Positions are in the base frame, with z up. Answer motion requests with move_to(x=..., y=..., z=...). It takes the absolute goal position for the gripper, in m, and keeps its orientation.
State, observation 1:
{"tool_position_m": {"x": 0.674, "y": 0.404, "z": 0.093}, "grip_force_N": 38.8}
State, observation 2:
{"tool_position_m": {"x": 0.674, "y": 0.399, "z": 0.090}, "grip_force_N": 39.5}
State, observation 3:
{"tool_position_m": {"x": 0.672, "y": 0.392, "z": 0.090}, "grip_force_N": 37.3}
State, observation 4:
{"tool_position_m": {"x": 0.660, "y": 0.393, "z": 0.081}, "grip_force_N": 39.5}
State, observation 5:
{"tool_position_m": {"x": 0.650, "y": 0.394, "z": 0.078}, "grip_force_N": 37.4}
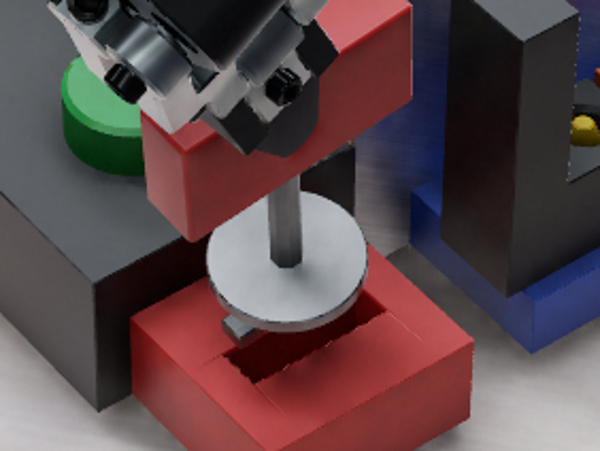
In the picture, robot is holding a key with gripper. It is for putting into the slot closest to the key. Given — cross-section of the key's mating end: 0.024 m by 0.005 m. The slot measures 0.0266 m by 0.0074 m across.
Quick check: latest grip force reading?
37.4 N
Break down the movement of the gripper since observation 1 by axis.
{"x": -0.024, "y": -0.010, "z": -0.015}
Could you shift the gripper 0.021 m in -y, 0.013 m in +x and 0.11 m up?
move_to(x=0.663, y=0.373, z=0.188)
